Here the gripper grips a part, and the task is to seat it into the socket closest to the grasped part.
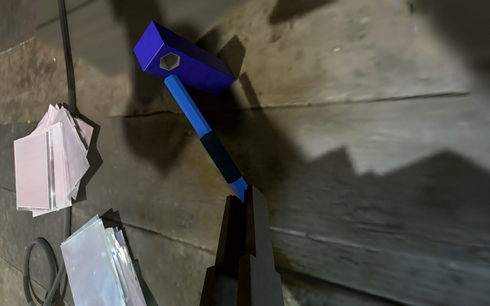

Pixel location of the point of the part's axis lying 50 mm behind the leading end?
(211, 141)
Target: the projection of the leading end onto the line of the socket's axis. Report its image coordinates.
(177, 77)
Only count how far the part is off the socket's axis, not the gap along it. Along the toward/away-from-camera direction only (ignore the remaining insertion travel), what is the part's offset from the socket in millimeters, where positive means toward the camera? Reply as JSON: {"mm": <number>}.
{"mm": 2}
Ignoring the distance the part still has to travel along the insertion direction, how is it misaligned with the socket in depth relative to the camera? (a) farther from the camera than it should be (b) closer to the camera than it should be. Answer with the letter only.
b
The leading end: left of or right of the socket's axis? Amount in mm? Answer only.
Left, 5 mm
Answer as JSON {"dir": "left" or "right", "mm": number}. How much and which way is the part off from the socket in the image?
{"dir": "left", "mm": 5}
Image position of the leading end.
(170, 78)
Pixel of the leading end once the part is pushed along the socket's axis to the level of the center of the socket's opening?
(162, 62)
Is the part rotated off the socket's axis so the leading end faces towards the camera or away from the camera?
Towards
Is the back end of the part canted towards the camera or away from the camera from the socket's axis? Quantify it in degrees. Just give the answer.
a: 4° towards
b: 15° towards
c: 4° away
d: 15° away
d
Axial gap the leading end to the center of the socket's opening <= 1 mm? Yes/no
No
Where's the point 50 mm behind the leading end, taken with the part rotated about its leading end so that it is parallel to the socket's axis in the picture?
(201, 141)
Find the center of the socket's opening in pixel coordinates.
(170, 61)
